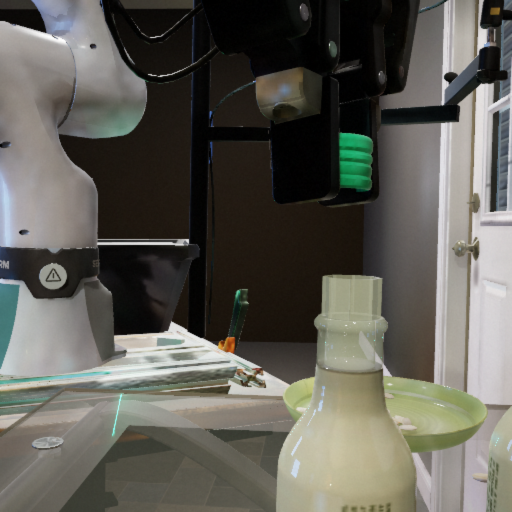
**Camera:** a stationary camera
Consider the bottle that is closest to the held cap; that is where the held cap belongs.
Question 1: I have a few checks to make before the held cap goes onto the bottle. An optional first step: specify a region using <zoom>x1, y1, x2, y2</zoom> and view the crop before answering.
<zoom>240, 150, 410, 320</zoom>
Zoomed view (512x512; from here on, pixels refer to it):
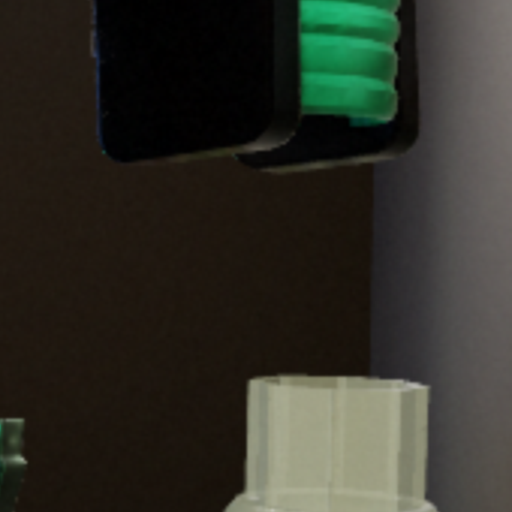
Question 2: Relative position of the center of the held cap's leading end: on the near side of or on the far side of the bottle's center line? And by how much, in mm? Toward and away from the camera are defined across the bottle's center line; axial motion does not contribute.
Can't tell exactly from this view: somewhere between 12.0 mm to the near side and 6.0 mm to the far side. A closer look or another angle would help.
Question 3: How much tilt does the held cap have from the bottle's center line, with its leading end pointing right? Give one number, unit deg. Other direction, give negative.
0
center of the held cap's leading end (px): (280, 119)
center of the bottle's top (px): (337, 382)
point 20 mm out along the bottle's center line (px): (343, 209)
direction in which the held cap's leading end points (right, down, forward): [-0.03, 1.00, 0.05]
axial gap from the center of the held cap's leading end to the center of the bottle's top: 29.9 mm
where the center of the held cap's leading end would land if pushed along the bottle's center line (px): (272, 382)
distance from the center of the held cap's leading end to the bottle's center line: 8.0 mm
